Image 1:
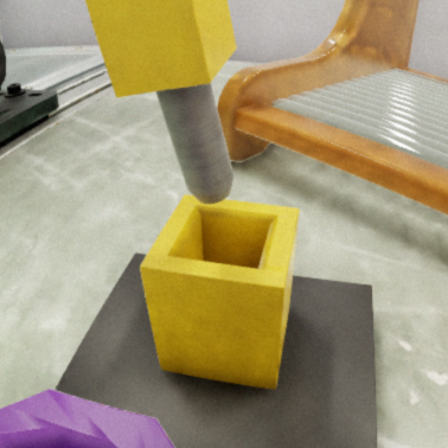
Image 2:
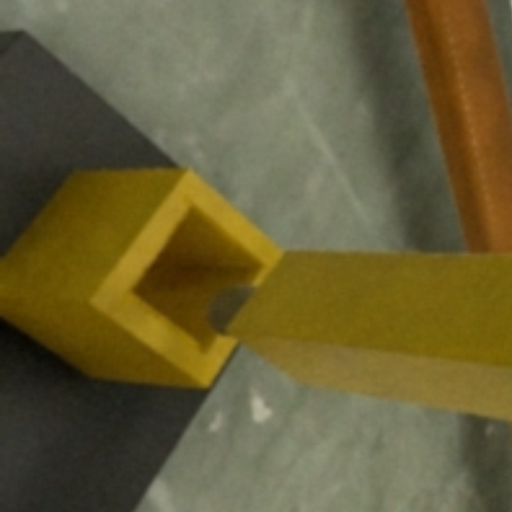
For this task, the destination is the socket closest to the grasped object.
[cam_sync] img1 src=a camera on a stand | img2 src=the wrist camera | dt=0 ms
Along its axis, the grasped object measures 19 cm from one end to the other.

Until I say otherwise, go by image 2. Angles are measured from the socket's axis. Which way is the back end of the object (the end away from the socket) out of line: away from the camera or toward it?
Toward it

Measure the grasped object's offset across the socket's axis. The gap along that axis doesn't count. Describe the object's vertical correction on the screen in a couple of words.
Move it up

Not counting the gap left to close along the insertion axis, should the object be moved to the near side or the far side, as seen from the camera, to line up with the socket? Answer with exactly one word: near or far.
far

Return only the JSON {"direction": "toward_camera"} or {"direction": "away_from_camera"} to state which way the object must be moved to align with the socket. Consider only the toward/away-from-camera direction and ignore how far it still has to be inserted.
{"direction": "away_from_camera"}
